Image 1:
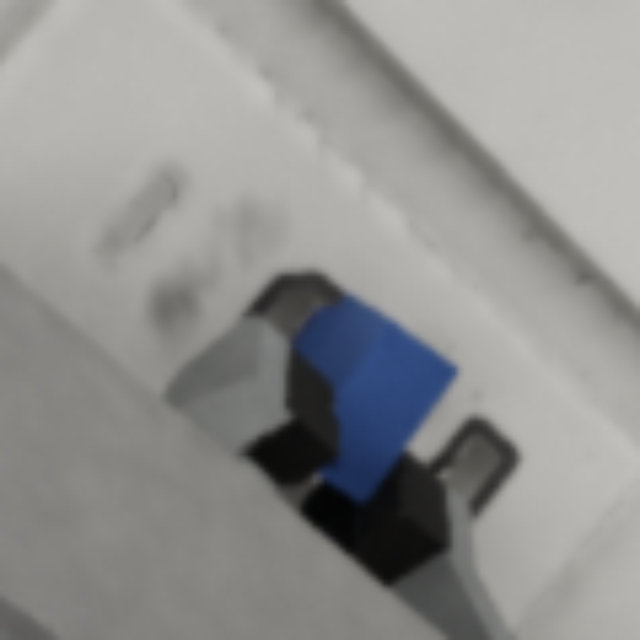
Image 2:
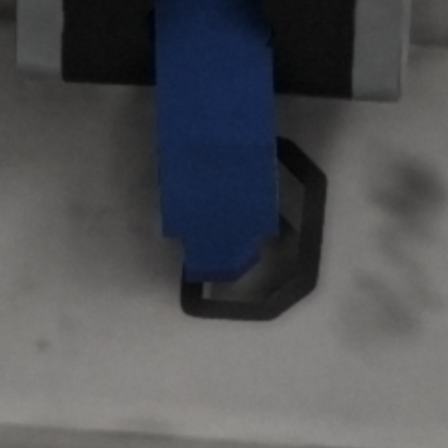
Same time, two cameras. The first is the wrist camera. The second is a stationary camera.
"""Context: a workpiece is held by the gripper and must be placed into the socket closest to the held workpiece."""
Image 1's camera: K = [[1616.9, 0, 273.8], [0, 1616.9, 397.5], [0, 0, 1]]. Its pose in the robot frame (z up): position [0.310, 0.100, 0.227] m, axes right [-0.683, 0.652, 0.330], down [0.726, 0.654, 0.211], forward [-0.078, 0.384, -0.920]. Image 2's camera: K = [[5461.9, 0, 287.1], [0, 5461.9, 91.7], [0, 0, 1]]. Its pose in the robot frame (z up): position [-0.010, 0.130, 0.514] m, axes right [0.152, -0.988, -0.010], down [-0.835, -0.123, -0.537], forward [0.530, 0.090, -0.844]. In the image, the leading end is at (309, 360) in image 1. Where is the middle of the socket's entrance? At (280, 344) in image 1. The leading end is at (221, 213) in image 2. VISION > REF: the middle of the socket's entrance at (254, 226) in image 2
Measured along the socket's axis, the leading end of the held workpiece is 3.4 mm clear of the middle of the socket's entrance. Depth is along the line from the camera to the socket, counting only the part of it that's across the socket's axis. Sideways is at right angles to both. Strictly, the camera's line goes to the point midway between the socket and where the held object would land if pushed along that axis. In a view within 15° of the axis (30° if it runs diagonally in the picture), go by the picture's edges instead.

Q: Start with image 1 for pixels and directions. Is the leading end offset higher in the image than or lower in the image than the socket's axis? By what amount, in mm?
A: 0 mm

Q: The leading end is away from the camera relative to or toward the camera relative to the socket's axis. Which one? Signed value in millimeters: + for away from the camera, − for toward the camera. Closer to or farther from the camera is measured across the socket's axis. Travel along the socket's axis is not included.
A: 4

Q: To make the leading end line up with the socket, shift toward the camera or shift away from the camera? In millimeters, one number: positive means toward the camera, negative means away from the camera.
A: 4

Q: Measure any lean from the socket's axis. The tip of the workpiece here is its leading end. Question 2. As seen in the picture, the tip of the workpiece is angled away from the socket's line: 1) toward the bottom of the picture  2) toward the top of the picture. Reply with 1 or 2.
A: 2

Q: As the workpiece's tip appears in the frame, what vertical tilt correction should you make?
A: Tip tilted down
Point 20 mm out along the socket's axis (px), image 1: (332, 372)
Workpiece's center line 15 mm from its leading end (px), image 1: (345, 388)
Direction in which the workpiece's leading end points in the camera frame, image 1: [-0.29, -0.27, 0.92]
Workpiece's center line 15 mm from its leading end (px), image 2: (218, 130)
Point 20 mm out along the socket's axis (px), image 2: (252, 126)
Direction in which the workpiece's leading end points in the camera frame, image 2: [0.01, 0.59, 0.81]
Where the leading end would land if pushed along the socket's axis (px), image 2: (221, 229)
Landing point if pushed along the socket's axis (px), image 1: (300, 356)
